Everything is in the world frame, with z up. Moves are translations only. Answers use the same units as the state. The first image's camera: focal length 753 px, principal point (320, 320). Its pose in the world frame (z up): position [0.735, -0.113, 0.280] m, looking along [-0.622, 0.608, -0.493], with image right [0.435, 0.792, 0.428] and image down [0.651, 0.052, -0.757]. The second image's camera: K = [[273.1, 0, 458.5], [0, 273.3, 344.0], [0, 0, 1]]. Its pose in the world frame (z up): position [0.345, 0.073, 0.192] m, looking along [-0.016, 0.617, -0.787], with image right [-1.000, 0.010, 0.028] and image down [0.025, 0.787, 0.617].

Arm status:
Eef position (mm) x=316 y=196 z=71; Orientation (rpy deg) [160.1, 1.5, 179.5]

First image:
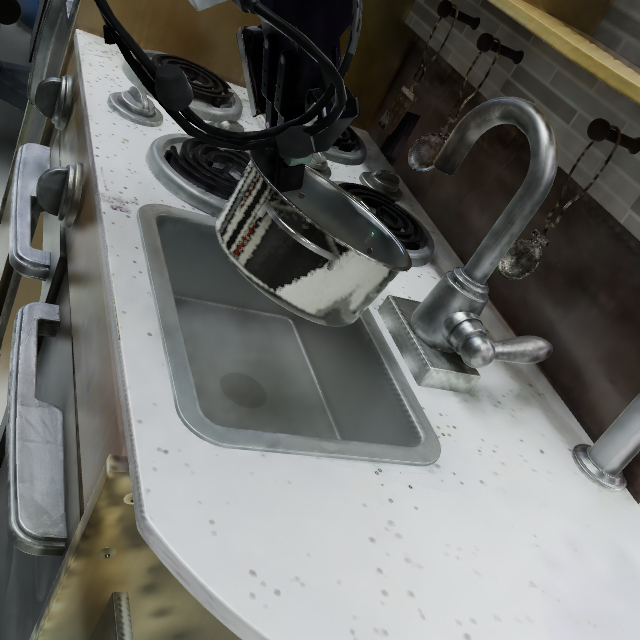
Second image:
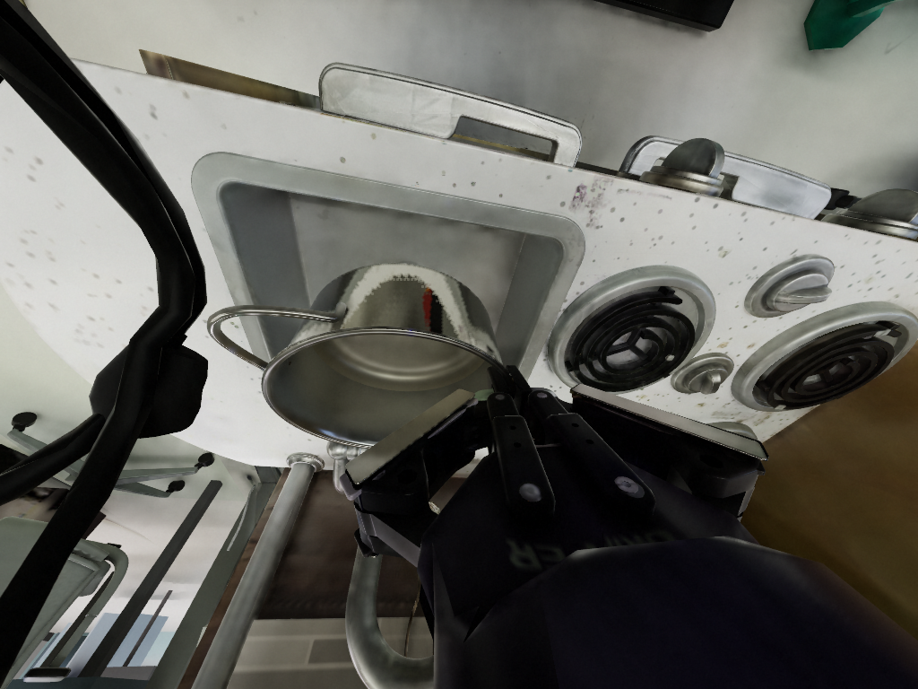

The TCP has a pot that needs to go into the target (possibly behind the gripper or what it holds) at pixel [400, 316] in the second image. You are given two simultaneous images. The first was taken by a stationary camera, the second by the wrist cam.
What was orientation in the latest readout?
[160.1, 1.5, 179.5]
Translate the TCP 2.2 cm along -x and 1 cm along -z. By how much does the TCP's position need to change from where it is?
x=-22 y=0 z=-10
